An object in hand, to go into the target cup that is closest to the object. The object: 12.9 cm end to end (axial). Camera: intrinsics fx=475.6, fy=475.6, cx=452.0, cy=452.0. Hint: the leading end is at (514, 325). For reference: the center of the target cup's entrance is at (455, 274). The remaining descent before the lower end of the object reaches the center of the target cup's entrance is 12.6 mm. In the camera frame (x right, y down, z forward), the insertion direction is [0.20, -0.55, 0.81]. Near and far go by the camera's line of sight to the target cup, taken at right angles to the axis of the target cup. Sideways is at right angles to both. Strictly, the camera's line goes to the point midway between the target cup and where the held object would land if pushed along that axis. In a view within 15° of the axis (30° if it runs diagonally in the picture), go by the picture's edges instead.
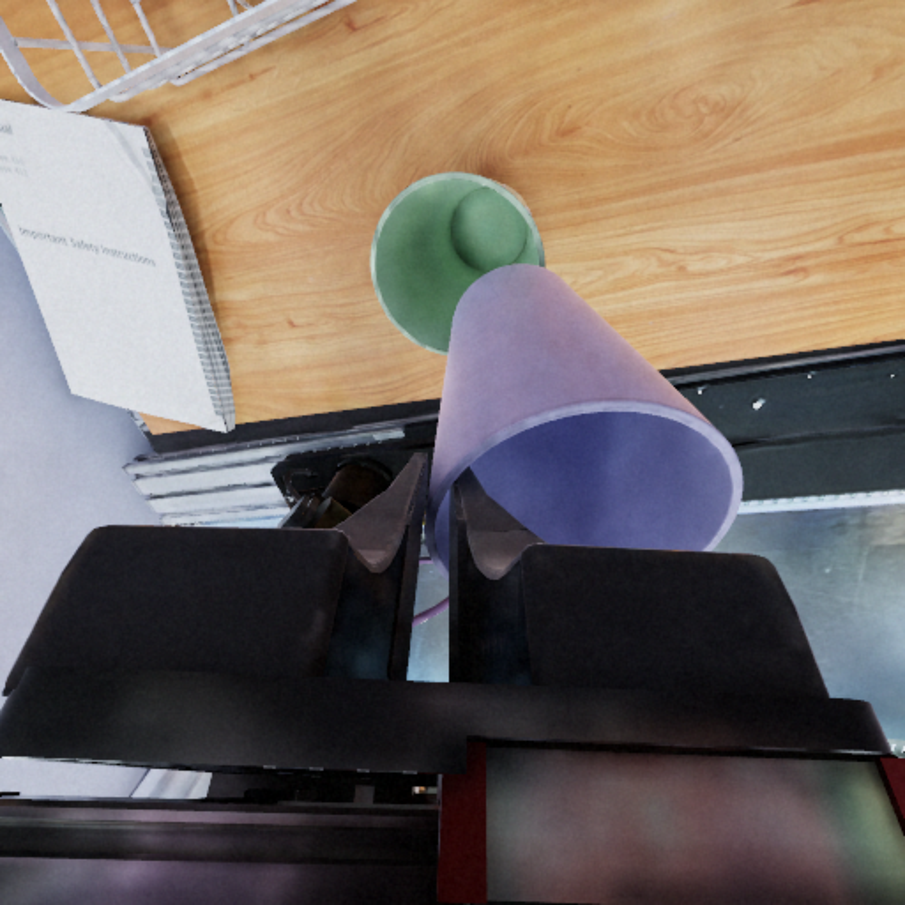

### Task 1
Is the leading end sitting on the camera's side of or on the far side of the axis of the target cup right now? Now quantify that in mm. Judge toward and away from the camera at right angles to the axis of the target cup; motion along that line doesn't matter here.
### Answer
4.8 mm to the far side

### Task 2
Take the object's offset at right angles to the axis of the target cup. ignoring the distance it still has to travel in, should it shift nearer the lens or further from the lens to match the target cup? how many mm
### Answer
nearer the lens, 4.8 mm

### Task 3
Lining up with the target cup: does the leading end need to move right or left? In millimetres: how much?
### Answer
37.3 mm left

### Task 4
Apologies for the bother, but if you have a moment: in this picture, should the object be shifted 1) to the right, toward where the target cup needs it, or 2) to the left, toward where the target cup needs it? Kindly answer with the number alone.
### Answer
2

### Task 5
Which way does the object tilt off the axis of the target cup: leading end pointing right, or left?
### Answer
Left

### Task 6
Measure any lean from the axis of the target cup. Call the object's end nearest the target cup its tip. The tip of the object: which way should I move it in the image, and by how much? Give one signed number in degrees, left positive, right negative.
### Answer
-15°
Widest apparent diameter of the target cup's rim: 174 px
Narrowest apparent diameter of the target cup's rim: 162 px
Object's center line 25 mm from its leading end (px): (522, 350)
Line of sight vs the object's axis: 27 deg
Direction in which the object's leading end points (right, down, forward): [-0.04, -0.65, 0.76]
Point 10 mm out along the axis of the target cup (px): (451, 279)
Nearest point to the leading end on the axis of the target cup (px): (449, 280)
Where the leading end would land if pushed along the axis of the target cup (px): (516, 317)
